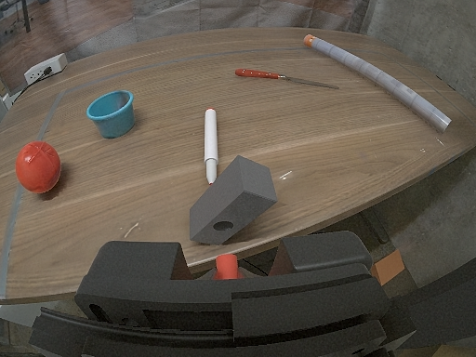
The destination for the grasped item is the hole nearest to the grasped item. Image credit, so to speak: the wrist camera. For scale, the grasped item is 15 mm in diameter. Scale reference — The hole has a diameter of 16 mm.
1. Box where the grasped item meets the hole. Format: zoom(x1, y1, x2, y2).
zoom(180, 210, 280, 310)
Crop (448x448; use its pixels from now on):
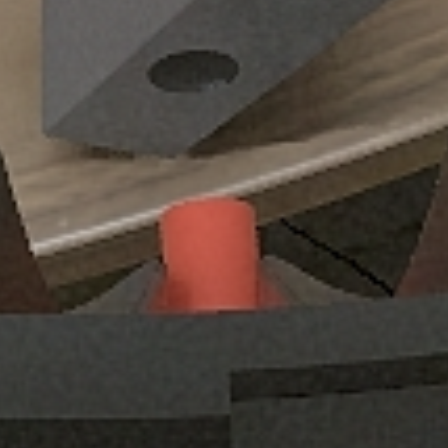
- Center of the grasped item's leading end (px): (206, 213)
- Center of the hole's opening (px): (193, 72)
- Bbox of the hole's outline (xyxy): [147, 50, 239, 93]
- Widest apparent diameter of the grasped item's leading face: 94 px
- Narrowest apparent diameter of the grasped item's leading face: 31 px
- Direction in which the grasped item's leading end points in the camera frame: [-0.10, -0.77, 0.63]
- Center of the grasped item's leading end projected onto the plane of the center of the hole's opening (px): (193, 70)
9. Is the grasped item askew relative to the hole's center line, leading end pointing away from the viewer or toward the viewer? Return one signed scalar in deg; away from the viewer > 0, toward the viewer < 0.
-0.4
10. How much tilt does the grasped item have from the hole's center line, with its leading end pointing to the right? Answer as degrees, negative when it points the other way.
0.5
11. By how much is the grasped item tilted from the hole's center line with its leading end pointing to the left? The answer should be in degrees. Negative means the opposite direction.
-0.5
